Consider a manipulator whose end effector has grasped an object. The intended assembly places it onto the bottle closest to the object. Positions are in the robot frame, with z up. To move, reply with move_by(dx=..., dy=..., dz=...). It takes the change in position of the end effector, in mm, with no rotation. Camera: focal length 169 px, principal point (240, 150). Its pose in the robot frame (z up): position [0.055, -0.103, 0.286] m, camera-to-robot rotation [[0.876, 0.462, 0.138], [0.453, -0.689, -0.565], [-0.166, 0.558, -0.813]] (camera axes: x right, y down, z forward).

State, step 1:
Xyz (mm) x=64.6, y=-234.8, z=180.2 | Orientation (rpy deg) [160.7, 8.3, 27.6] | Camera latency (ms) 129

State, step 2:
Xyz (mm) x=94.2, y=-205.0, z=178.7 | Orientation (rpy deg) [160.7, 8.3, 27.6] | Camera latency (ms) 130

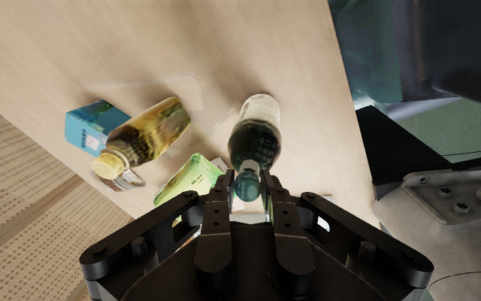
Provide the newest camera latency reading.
130 ms
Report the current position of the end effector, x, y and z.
x=94.2, y=-205.0, z=178.7
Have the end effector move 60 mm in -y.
move_by(dx=0.0, dy=-60.0, dz=0.0)
